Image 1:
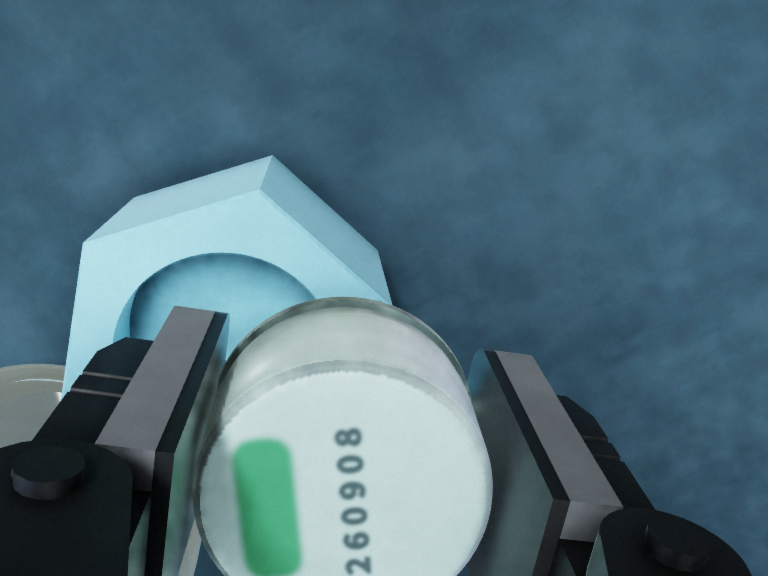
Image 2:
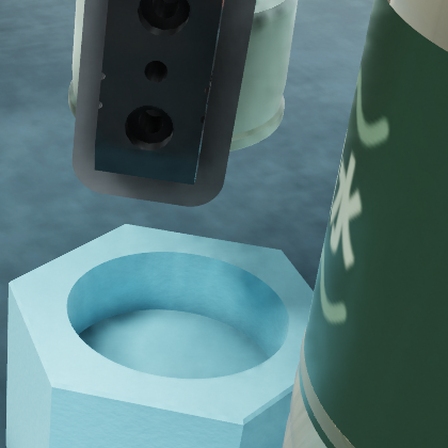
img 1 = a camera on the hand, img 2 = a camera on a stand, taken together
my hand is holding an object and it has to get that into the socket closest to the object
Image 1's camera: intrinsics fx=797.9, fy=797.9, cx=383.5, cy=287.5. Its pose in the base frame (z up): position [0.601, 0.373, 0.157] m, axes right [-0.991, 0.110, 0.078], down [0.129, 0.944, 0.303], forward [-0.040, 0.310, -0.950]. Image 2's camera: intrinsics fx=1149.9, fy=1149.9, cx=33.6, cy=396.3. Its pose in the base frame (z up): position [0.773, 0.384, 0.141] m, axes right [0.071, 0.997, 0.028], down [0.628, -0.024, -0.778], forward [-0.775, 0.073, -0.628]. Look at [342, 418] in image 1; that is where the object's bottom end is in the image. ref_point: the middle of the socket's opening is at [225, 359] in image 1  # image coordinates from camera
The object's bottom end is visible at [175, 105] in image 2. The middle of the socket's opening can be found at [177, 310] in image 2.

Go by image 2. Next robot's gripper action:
Shift the object 4 mm right and 18 mm toward the camera. Then guide it straight in.
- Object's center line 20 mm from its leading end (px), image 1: [344, 503]
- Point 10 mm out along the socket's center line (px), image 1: [218, 384]
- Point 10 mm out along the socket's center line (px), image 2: [184, 257]
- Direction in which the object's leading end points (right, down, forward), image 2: [-0.02, 0.77, 0.64]
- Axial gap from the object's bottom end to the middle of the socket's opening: 27 mm
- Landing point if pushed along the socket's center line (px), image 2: [158, 250]
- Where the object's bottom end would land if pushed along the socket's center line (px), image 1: [337, 343]
